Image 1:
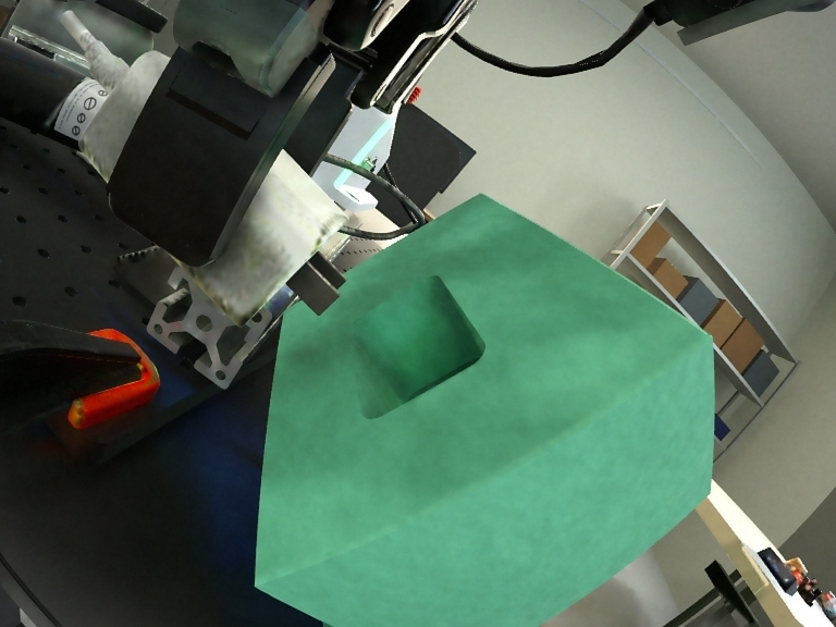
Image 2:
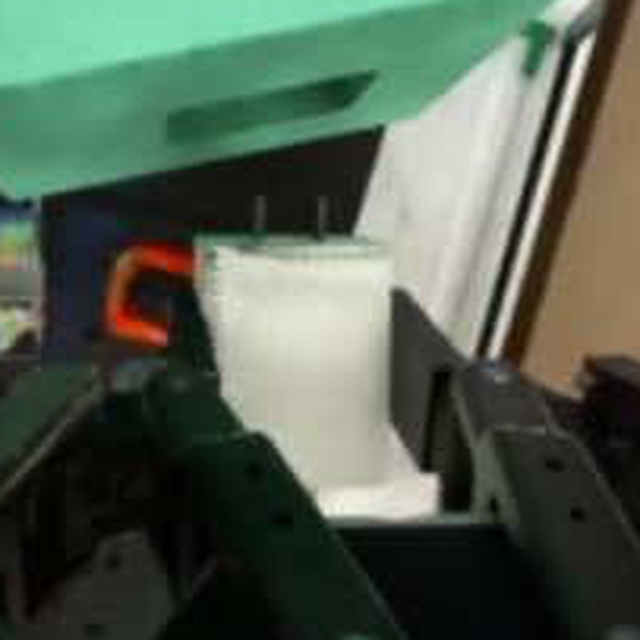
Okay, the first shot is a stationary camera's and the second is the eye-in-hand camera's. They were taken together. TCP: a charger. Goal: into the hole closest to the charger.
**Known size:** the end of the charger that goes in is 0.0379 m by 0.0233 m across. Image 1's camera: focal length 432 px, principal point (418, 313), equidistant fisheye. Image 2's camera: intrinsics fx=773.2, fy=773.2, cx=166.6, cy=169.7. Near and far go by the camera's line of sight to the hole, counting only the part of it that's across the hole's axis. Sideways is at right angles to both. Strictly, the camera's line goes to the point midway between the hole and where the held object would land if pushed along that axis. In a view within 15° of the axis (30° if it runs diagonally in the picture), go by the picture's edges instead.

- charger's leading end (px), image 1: (334, 296)
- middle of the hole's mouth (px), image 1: (405, 336)
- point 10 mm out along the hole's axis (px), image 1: (382, 301)
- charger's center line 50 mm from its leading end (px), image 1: (172, 127)
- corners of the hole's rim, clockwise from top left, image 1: (347, 324), (435, 271), (491, 353), (362, 427)
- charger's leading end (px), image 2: (289, 197)
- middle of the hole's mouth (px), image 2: (266, 110)
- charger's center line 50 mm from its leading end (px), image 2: (287, 437)
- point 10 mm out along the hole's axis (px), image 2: (277, 157)
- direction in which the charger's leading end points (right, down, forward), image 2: [0.01, -1.00, 0.00]
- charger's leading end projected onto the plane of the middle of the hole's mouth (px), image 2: (269, 118)
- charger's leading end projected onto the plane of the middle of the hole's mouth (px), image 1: (377, 356)

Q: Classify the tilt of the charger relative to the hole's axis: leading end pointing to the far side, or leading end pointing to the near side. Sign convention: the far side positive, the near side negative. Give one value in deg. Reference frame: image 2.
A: -10

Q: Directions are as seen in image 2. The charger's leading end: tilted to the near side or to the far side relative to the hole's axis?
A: near side

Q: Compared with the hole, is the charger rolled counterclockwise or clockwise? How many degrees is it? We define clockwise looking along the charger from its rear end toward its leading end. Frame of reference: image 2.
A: clockwise, 1°

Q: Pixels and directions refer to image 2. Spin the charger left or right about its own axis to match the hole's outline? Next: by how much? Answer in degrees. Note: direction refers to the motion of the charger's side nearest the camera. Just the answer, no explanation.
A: left, 1°

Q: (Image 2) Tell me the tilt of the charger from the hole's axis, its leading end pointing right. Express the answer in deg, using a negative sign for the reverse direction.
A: 14

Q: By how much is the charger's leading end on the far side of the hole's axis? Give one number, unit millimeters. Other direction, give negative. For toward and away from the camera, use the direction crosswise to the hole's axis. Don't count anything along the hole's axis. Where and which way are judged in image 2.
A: 7.6

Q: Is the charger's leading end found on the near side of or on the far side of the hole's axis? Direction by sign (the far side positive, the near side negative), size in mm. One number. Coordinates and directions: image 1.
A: -0.5
